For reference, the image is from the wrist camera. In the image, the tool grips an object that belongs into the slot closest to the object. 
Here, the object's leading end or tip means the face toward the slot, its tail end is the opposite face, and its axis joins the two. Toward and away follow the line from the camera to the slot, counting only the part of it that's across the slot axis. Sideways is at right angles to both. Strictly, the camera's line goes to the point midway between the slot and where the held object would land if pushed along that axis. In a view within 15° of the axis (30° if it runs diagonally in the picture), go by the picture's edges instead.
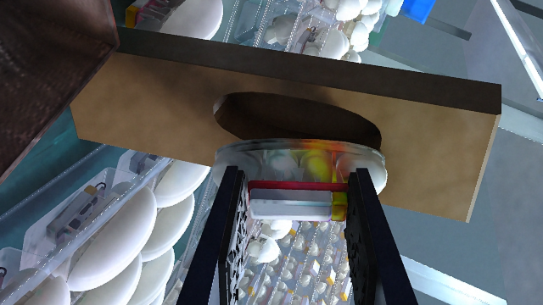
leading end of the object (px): [299, 160]
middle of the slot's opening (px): [293, 126]
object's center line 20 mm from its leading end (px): [297, 204]
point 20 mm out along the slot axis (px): [276, 158]
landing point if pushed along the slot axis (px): [305, 146]
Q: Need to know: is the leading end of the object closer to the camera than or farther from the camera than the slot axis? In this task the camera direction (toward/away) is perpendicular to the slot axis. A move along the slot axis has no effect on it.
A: farther
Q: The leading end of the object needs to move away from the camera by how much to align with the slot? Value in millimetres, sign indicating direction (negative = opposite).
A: -5.9
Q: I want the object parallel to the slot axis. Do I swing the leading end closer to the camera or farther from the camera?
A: farther
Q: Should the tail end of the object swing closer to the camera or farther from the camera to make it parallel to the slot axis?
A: closer
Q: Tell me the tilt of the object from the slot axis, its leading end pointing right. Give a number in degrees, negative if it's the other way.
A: -17
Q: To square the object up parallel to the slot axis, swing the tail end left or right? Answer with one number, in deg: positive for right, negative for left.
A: -17
